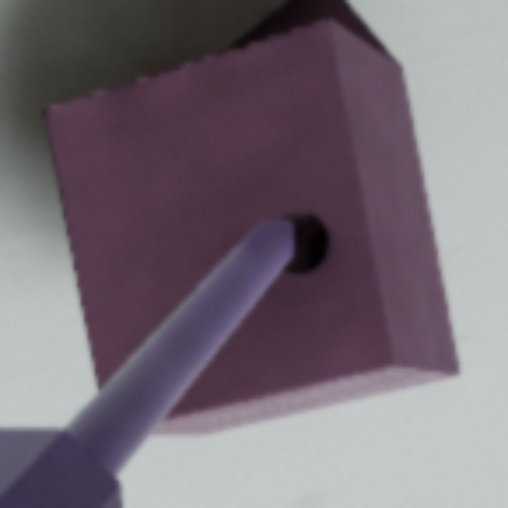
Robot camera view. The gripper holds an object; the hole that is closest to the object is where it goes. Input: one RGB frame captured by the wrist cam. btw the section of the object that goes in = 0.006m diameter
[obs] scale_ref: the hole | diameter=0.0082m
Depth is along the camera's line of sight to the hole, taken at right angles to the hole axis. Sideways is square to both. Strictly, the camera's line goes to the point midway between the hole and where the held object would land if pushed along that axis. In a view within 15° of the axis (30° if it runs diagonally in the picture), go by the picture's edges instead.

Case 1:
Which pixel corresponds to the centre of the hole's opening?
[299, 242]
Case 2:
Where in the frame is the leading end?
[286, 226]
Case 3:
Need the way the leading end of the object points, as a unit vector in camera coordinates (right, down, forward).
[0.24, -0.40, 0.89]
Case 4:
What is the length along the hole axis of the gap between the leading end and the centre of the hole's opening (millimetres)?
3
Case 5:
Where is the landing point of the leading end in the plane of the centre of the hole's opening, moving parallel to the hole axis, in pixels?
[294, 229]
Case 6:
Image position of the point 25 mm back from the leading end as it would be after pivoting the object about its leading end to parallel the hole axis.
[222, 205]
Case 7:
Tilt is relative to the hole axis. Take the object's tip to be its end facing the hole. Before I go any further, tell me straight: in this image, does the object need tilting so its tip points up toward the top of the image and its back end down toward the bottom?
No
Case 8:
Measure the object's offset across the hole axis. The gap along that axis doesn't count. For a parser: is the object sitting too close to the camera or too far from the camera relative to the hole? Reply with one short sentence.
It is too far from the camera.
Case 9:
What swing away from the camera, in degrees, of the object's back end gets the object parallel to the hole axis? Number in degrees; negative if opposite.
14
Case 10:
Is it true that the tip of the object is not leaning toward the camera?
Yes
